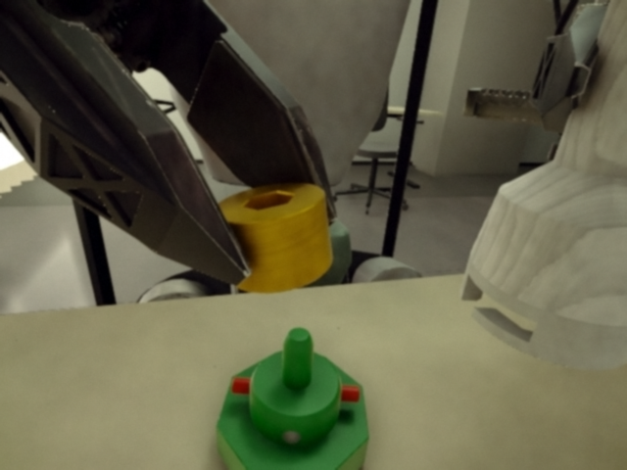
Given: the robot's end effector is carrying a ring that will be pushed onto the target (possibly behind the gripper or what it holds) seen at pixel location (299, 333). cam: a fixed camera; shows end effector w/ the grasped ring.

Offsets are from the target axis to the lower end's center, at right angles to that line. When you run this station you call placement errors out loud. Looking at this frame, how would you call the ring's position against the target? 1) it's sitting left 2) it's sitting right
1
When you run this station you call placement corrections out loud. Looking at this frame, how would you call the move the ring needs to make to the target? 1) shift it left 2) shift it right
2
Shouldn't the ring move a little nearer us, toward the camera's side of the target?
No
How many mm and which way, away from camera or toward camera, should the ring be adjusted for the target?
2 mm away from the camera.
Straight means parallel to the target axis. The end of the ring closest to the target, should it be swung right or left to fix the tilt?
It should be swung left.
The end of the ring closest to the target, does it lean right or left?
It leans right.
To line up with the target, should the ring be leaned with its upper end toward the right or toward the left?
Its upper end should be leaned toward the right.
